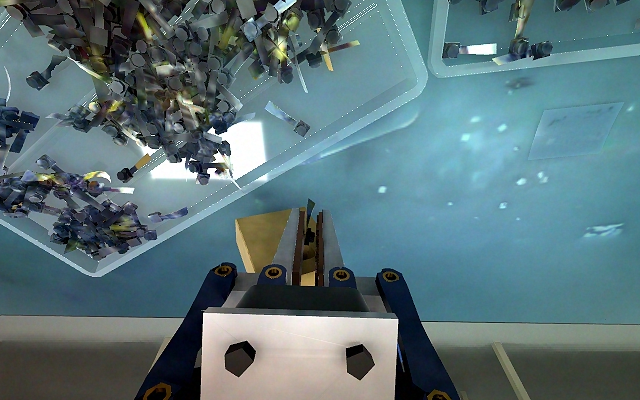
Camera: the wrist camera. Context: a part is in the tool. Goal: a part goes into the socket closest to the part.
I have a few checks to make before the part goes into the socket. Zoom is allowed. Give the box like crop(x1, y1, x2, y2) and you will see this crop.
crop(240, 180, 340, 280)
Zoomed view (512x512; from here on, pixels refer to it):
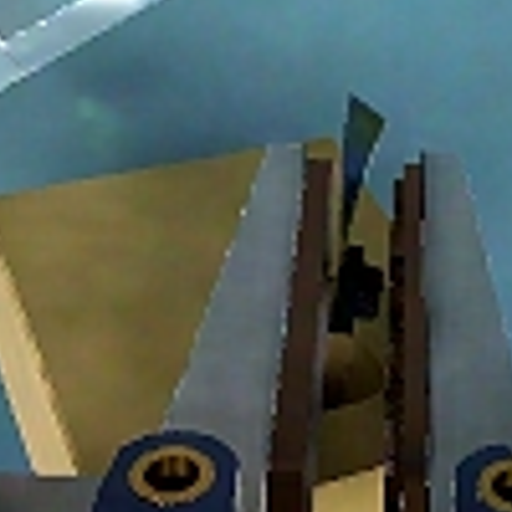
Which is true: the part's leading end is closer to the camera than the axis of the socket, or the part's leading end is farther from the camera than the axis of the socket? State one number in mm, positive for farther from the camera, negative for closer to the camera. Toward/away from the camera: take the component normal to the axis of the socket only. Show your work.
Leading end at (351, 316), socket at (331, 366)
Gap along the axis ≈ 9.5 mm
Pushed straight in, it lands at (343, 373)
Its miss has a component of 5.6 px closer to the camera
Scale that way ≈ 5.96 px/mm
Offset = 5.6 / 5.96 = 0.9 mm
Final answer: -0.9
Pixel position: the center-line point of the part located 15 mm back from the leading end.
(369, 213)
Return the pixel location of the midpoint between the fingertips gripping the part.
(360, 245)
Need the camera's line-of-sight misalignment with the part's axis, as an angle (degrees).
50
